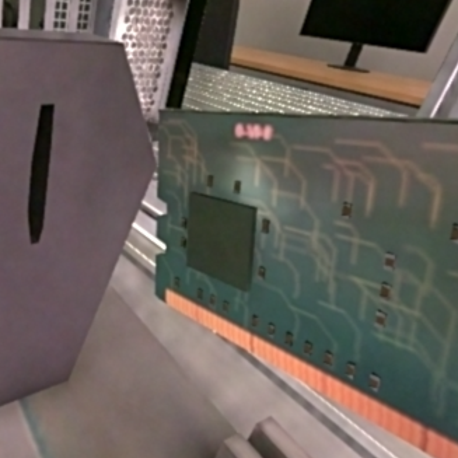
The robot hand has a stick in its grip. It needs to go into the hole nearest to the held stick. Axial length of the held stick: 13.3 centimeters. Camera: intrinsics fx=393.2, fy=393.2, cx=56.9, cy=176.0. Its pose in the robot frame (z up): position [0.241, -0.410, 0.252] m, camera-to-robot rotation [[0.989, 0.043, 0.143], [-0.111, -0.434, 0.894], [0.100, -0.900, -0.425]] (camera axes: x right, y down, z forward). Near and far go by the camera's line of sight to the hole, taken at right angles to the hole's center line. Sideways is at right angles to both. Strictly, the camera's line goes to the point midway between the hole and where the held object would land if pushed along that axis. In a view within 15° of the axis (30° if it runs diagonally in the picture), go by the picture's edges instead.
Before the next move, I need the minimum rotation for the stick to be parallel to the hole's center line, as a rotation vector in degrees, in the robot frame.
[14, 5, -5]
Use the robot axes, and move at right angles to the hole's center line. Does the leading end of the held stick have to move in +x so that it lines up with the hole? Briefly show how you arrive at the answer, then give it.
Move down in the image ≈ 10.6 mm, along [-0.62, -0.23, -0.75]
Move away from the camera ≈ -2.2 mm, along [0.71, 0.26, -0.66]
x: 10.6 × -0.62 + -2.2 × 0.71 = -8.1 mm
=> No
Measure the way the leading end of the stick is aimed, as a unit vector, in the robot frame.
[-0.41, 0.88, -0.25]
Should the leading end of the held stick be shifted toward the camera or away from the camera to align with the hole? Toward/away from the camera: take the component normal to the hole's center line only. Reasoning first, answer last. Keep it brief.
Leading end at (159, 207), hole at (39, 179)
Gap along the axis ≈ 25.9 mm
Pushed straight in, it lands at (79, 147)
Its miss has a component of 8.4 px away from the camera
Scale that way ≈ 3.85 px/mm
Offset = 8.4 / 3.85 = 2.2 mm
=> Toward
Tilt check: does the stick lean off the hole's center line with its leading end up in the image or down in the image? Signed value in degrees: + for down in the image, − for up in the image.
14
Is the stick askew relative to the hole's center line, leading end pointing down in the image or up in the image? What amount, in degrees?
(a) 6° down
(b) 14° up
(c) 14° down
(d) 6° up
c
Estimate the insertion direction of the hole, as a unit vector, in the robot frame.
[-0.34, 0.94, 0.00]
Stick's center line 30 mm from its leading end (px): (396, 281)
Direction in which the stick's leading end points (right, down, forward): [-0.53, -0.17, 0.83]
